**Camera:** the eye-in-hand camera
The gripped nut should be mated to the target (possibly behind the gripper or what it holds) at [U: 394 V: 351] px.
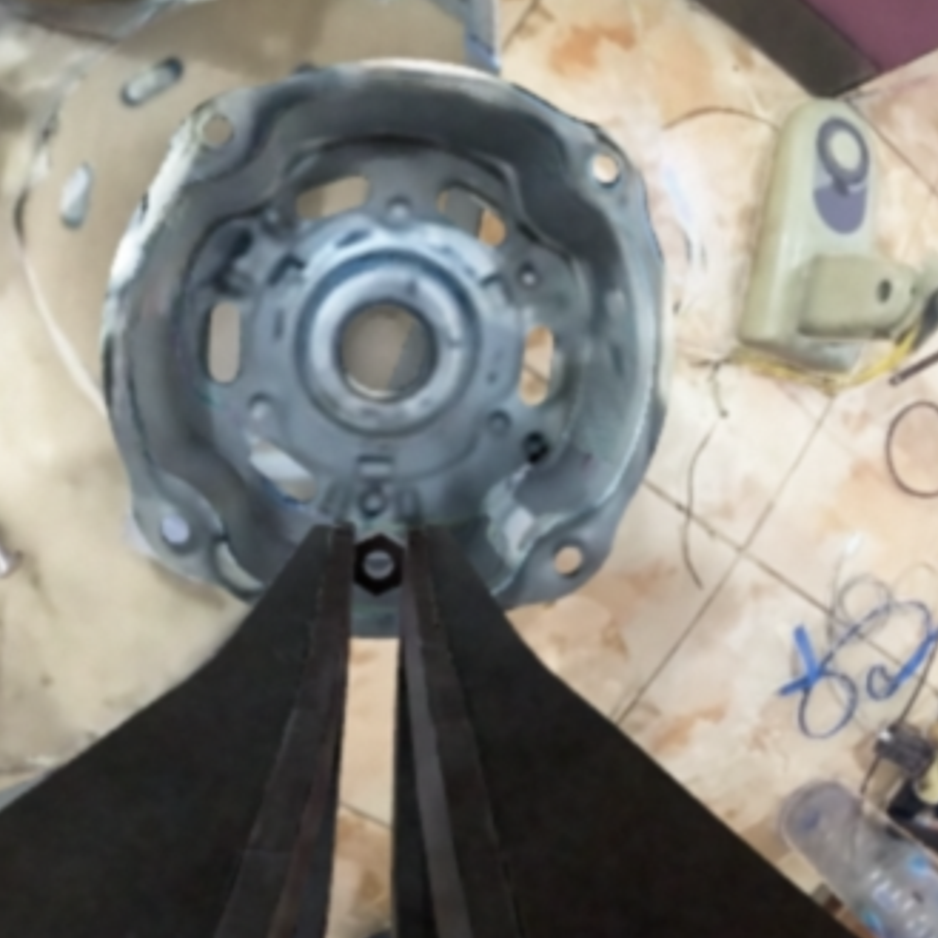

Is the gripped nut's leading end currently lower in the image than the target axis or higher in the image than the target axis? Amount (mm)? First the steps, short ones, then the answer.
Leading end at [378, 557], target at [394, 351]
Gap along the axis ≈ 16.2 mm
Pushed straight in, it lands at [372, 526]
Its miss has a component of 175.9 px down in the image
Scale that way ≈ 6.67 px/mm
Offset = 175.9 / 6.67 = 26.4 mm
So: Lower, 26.4 mm
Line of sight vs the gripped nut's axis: 17 degrees
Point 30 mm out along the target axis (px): [414, 359]
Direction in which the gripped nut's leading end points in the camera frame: [0.02, 0.03, 1.00]
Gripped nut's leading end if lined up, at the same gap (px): [403, 355]
